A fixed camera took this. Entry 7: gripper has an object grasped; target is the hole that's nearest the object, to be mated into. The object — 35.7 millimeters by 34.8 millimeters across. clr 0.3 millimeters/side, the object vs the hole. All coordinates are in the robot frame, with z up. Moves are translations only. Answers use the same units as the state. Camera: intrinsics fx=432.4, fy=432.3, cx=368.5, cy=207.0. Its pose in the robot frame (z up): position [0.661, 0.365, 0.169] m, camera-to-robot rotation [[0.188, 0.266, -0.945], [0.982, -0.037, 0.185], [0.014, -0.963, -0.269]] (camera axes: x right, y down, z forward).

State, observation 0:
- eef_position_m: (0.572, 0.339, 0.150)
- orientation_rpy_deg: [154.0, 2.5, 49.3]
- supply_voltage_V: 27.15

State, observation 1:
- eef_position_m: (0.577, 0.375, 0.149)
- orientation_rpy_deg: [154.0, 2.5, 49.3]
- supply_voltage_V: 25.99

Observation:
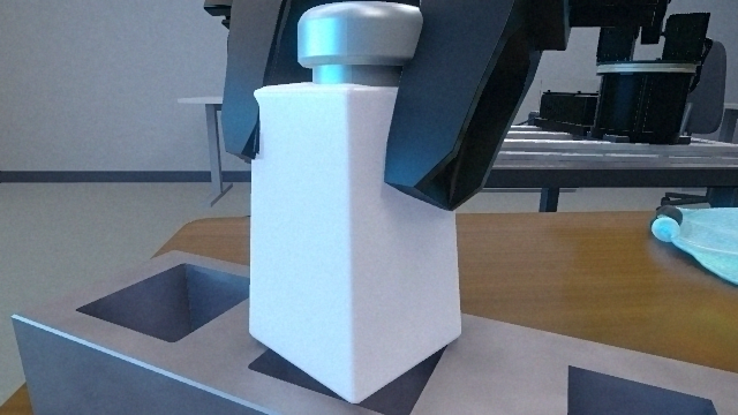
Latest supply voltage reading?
25.99 V

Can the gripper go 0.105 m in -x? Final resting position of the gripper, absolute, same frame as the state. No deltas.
(0.472, 0.375, 0.149)

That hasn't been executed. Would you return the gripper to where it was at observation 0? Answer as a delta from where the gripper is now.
(-0.005, -0.036, 0.001)
